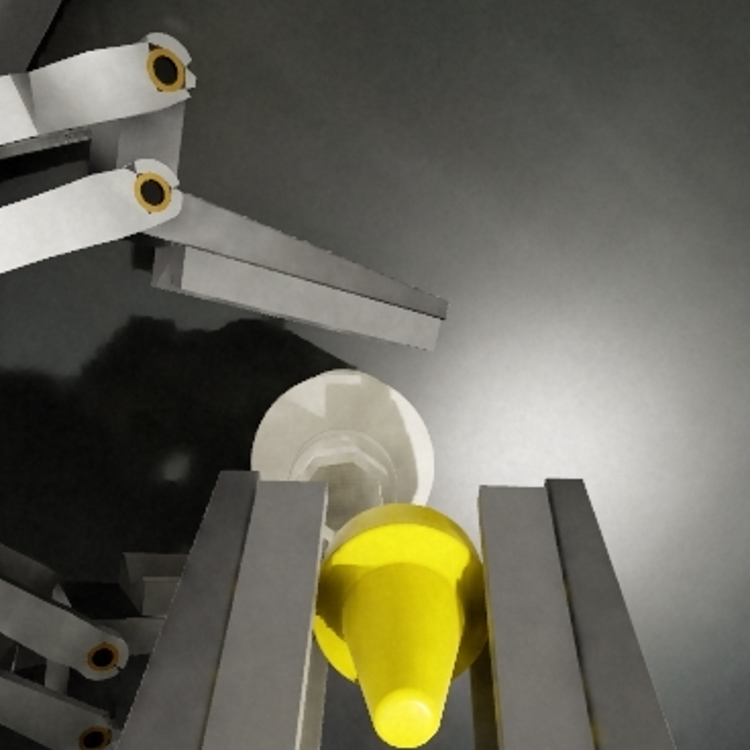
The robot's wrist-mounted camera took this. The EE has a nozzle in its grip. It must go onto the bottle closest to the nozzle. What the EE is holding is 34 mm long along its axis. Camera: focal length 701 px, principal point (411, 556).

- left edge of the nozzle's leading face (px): (320, 581)
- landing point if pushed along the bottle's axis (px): (391, 541)
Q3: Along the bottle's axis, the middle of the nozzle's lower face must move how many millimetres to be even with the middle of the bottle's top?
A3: Hard to tell from nearly end-on: probably 11 to 22 mm. A look from the side would settle it.
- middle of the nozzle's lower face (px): (401, 580)
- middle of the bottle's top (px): (342, 503)
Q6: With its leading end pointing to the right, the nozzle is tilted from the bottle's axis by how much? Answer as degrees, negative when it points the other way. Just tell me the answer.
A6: 4
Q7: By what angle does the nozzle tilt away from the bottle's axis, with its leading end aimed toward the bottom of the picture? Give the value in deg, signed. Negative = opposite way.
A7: -1
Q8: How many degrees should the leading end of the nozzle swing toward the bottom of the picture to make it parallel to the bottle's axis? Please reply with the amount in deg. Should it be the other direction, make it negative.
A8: 1
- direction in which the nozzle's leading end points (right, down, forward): [-0.03, -0.29, 0.96]
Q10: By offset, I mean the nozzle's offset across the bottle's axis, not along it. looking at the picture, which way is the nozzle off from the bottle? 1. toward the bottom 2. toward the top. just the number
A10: 1
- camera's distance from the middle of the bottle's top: 10.3 cm
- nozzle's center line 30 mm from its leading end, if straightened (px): (428, 691)
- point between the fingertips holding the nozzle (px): (401, 549)
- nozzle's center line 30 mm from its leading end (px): (405, 697)
